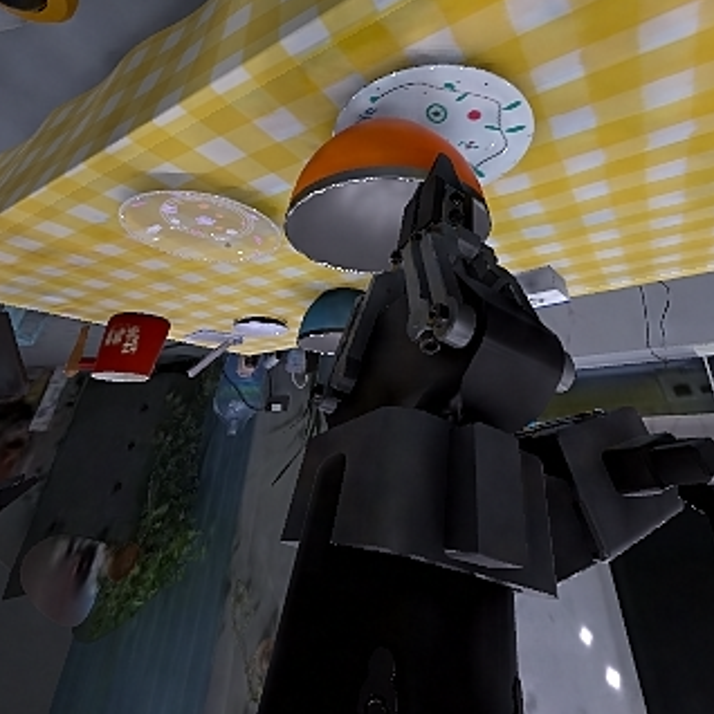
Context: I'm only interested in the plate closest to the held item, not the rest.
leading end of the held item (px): (387, 149)
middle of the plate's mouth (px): (432, 146)
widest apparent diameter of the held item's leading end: 98 px
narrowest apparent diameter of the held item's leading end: 62 px
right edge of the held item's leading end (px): (436, 146)
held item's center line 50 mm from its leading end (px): (387, 210)
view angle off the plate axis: 50°
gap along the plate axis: 3 mm
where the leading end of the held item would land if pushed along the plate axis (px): (387, 146)
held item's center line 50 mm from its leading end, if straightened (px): (387, 210)
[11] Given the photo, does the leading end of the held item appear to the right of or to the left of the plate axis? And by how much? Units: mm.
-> left, 32 mm
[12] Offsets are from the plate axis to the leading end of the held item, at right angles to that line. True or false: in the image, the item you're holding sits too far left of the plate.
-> True
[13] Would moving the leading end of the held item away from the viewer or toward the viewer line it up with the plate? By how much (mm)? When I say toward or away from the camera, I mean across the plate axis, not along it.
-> Unclear from this view: somewhere between 1 mm away and 12 mm away. A closer look or another angle would help.
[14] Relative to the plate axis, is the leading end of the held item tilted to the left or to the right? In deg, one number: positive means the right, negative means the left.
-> 0
